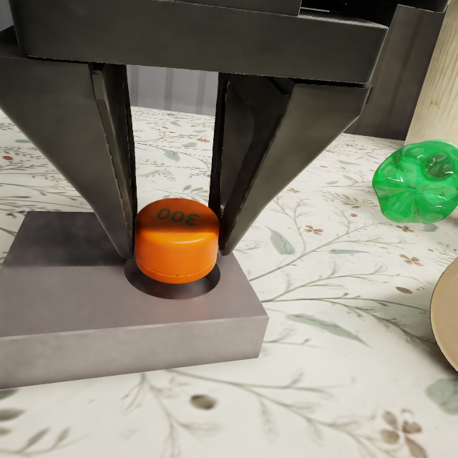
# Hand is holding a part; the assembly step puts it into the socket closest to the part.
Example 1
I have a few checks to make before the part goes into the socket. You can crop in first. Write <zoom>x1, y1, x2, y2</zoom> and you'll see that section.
<zoom>80, 170, 260, 350</zoom>
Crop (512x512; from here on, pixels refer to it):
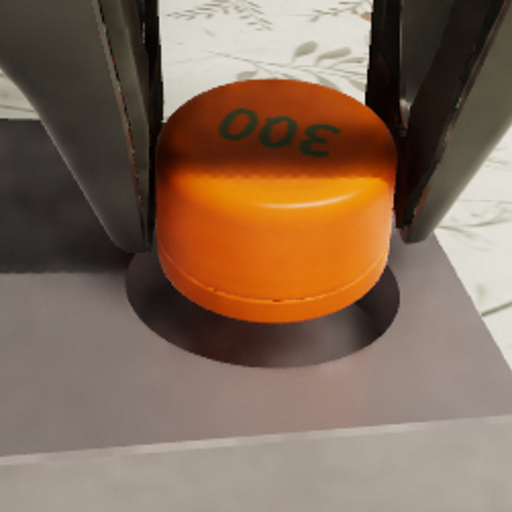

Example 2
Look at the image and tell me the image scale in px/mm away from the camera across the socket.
4.2

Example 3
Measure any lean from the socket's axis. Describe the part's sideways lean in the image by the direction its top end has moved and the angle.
Left, 3.1°

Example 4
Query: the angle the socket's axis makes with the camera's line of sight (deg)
55.9

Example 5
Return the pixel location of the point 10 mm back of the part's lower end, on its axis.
(277, 183)

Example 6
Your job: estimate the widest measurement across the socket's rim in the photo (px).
275

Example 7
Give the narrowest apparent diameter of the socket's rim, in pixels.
154

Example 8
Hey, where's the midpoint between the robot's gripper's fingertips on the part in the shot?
(271, 204)

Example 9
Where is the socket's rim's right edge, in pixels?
(399, 293)

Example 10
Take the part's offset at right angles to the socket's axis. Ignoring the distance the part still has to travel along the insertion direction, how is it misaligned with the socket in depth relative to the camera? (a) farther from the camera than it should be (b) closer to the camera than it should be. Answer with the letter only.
a

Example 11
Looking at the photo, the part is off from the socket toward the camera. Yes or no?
No

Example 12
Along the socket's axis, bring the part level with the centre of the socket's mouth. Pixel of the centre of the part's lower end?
(271, 273)

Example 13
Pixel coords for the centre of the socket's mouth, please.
(266, 281)

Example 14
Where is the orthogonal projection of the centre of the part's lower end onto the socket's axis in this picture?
(269, 250)

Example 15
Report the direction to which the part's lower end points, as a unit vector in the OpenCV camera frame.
[-0.12, 0.80, 0.59]

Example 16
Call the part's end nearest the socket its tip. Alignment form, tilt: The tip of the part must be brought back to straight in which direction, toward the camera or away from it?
The tip must be brought back 9.3° toward the camera.

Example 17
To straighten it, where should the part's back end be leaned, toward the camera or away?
It should be leaned away from the camera.

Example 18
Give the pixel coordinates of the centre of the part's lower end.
(275, 242)

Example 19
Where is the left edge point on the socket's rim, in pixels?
(127, 268)
